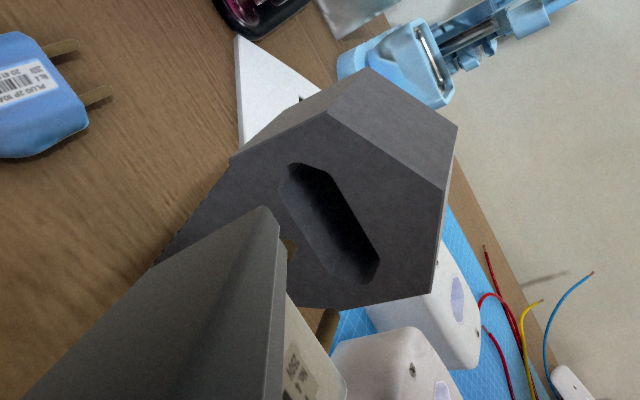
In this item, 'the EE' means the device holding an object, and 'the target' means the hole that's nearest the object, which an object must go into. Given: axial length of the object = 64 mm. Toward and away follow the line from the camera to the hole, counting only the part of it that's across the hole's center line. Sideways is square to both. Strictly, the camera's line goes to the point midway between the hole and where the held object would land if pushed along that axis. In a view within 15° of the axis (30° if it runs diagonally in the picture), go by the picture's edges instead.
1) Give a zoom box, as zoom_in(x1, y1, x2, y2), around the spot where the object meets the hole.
zoom_in(180, 60, 520, 400)
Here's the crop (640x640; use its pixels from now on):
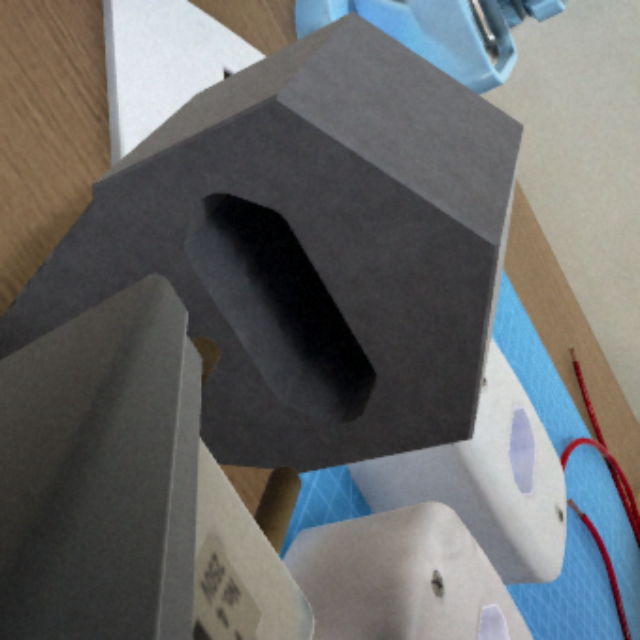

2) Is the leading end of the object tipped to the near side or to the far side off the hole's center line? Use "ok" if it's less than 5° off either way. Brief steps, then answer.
If it were straight, the object would be seen about 46° from end-on
It's seen about 38° from end-on
Its tail end leans 46 - 38 = 8° to the near side, so its leading end points to the far side
=> Far side

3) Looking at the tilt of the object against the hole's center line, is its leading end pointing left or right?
Left
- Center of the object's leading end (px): (248, 410)
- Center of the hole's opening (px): (281, 315)
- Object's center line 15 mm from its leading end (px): (210, 495)
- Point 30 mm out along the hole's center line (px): (193, 471)
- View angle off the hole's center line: 39°
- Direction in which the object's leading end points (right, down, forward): [0.25, -0.42, 0.87]
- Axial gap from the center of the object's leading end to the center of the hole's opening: 18.5 mm
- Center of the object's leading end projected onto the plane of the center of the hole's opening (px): (295, 322)
